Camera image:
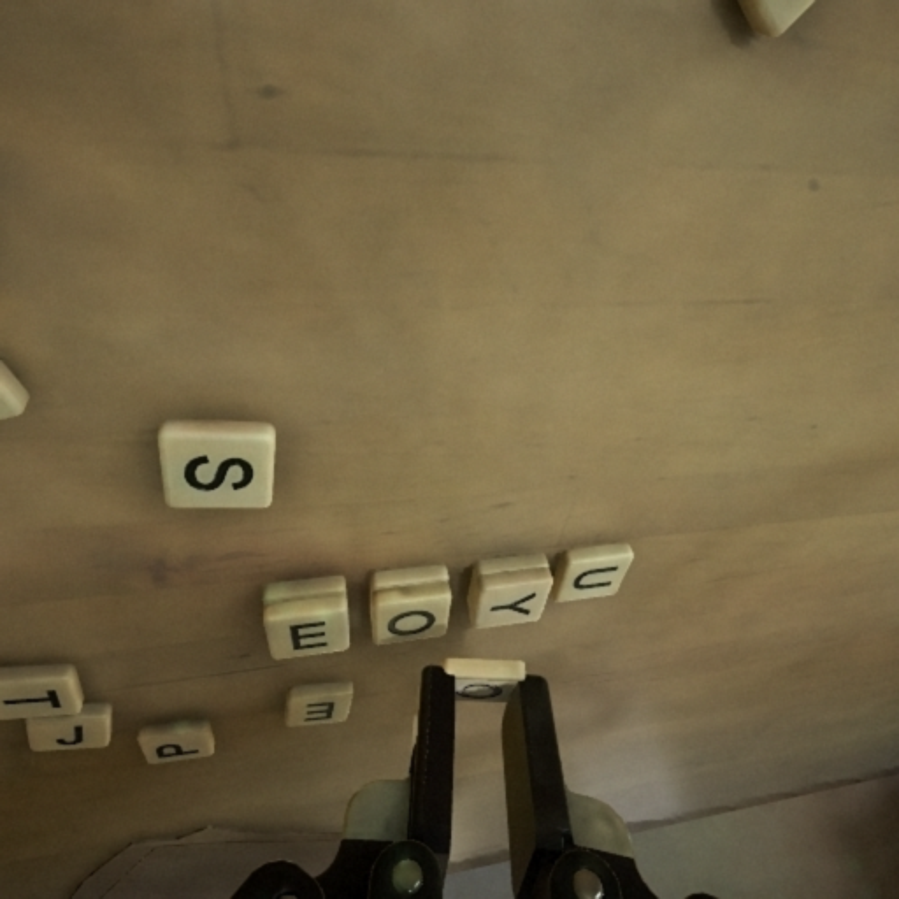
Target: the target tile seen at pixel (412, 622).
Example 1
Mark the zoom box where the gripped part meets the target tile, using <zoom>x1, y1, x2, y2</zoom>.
<zoom>290, 470, 610, 790</zoom>
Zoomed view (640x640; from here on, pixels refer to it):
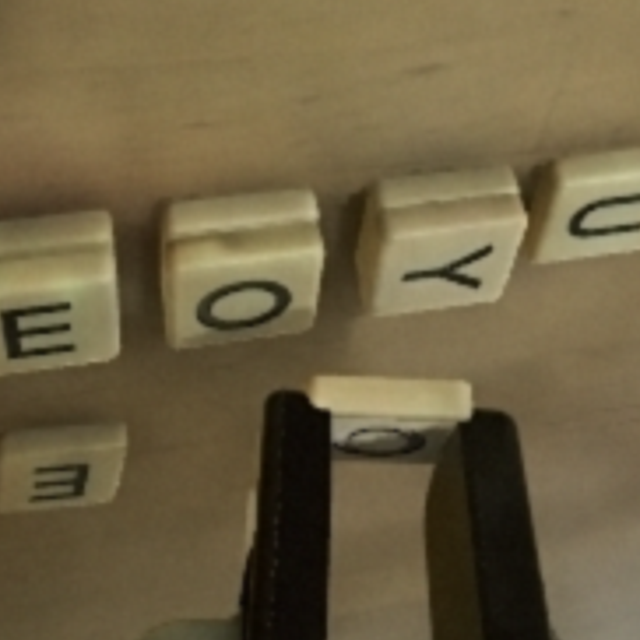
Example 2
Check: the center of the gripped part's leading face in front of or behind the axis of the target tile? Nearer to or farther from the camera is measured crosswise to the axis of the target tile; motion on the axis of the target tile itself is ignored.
behind
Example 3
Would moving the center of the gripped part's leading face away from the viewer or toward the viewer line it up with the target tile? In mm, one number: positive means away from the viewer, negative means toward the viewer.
-6
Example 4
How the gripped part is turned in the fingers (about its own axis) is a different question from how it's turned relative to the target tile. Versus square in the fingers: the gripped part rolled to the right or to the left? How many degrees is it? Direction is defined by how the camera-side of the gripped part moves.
3 deg left
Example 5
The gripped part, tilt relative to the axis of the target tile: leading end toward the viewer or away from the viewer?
toward
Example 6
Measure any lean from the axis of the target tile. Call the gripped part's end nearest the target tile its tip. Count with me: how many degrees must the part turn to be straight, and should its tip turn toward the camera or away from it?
7 degrees, away from the camera.
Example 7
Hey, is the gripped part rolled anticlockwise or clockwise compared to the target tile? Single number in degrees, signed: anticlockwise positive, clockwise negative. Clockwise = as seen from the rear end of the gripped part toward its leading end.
2
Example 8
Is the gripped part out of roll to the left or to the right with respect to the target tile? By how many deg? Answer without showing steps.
2 deg left
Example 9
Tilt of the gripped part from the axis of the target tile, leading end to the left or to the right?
right
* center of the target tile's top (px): (245, 303)
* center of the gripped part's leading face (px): (380, 403)
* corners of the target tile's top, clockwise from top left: (166, 271), (327, 250), (315, 332), (167, 354)
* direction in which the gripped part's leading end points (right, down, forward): [0.02, -0.79, 0.61]
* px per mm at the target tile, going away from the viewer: 4.2
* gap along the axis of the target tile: 13 mm
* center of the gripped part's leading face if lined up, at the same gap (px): (263, 408)
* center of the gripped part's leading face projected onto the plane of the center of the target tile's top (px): (355, 303)
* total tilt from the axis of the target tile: 15 deg
